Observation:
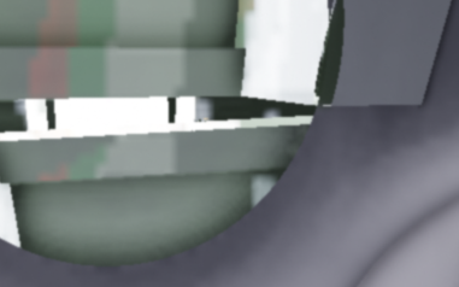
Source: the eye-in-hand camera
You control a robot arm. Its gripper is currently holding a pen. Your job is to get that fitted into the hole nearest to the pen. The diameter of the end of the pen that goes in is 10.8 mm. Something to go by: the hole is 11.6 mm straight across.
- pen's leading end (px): (108, 98)
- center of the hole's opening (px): (128, 95)
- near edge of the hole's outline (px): (128, 88)
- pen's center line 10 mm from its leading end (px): (109, 116)
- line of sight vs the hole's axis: 58.9°
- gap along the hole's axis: 4.1 mm
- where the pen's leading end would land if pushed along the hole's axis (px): (108, 91)
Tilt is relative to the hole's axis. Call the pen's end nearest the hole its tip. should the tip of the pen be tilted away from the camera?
no
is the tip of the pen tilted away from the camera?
yes
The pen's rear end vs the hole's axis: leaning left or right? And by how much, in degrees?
right, 0.7°
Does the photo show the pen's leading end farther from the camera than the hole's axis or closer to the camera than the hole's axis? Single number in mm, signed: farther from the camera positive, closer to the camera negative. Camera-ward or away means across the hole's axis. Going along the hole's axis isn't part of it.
-4.3
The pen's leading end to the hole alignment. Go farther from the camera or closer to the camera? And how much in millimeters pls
farther, 4.3 mm
